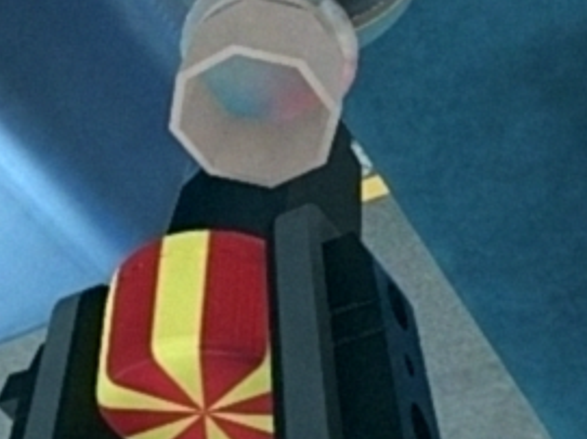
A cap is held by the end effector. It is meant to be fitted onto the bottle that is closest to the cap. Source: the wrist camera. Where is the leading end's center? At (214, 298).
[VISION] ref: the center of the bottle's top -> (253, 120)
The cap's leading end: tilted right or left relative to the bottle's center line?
Left

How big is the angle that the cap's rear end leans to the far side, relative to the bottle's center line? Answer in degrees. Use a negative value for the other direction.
3

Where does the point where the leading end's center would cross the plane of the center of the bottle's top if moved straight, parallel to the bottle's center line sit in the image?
(226, 246)

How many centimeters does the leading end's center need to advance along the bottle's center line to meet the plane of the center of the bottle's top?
1.1 cm

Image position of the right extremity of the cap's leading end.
(314, 310)

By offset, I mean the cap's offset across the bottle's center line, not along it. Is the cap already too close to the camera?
No

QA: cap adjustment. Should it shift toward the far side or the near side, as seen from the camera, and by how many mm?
Near side, 27 mm

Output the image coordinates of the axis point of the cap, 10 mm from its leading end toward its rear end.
(209, 357)

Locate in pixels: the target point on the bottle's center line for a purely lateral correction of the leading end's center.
(241, 167)

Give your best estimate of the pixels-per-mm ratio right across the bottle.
6.7
